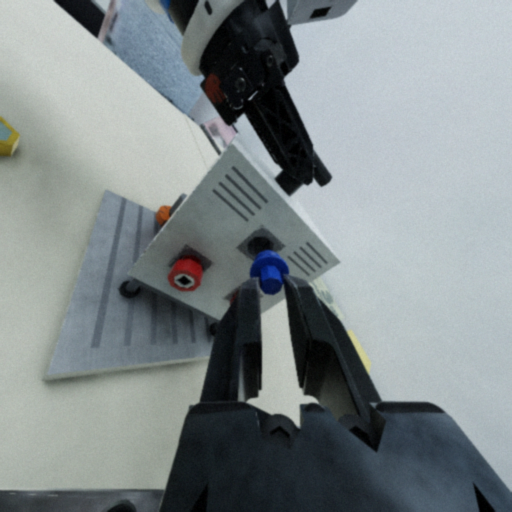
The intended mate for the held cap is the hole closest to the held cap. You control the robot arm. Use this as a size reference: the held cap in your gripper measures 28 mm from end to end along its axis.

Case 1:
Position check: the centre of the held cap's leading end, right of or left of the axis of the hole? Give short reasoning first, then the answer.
Leading end at (267, 261), hole at (259, 247)
Gap along the axis ≈ 21.3 mm
Pushed straight in, it lands at (264, 244)
Its miss has a component of 5.2 px right
Scale that way ≈ 1.32 px/mm
Offset = 5.2 / 1.32 = 3.9 mm
Answer: Right
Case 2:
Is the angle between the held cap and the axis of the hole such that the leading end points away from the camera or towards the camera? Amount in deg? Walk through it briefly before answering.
Leading end at (267, 261)
20 mm back along its center line: (270, 278)
If it were straight, that would be at (271, 282)
The difference has a component of 4.3 px towards the camera
At about 1.27 px/mm, that's 4.3 / 1.27 = 3.4 mm
Its rear end leans asin(3.4 / 20) = 10° that way, so its leading end points away from the camera
Answer: Away, 10°
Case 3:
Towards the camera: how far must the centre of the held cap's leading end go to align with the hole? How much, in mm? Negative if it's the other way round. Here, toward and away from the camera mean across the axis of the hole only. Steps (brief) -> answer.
Leading end at (267, 261), hole at (259, 247)
Gap along the axis ≈ 21.3 mm
Pushed straight in, it lands at (264, 244)
Its miss has a component of 3.0 px towards the camera
Scale that way ≈ 1.1 px/mm
Offset = 3.0 / 1.1 = 2.7 mm
Answer: -2.7
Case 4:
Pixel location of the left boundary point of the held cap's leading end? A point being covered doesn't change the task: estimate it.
(254, 263)
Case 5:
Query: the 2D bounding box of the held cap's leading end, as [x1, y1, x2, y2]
[254, 249, 280, 272]
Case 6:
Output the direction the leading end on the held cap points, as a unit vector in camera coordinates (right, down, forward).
[-0.02, -0.45, 0.89]
